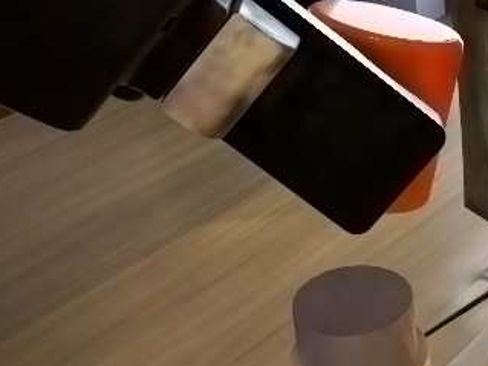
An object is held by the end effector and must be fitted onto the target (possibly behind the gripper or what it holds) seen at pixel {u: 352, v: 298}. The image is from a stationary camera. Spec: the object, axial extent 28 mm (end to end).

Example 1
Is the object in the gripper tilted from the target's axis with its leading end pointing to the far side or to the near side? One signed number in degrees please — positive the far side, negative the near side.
-5

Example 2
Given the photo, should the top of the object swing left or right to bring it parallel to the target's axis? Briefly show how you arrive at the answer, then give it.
Leading end at [350, 181]
20 mm back along its center line: [376, 67]
If it were straight, that would be at [338, 69]
The difference has a component of 38.6 px right
At about 6.25 px/mm, that's 38.6 / 6.25 = 6.2 mm
Its top leans asin(6.2 / 20) = 18° that way, so its leading end points left
Answer: left

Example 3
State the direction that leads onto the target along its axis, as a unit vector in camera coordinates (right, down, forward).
[0.09, 0.92, 0.37]

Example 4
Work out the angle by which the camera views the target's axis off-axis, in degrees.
56

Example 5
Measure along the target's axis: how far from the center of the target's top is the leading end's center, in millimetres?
23.5 mm

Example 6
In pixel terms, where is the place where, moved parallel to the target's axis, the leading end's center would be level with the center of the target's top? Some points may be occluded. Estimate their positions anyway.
[364, 300]
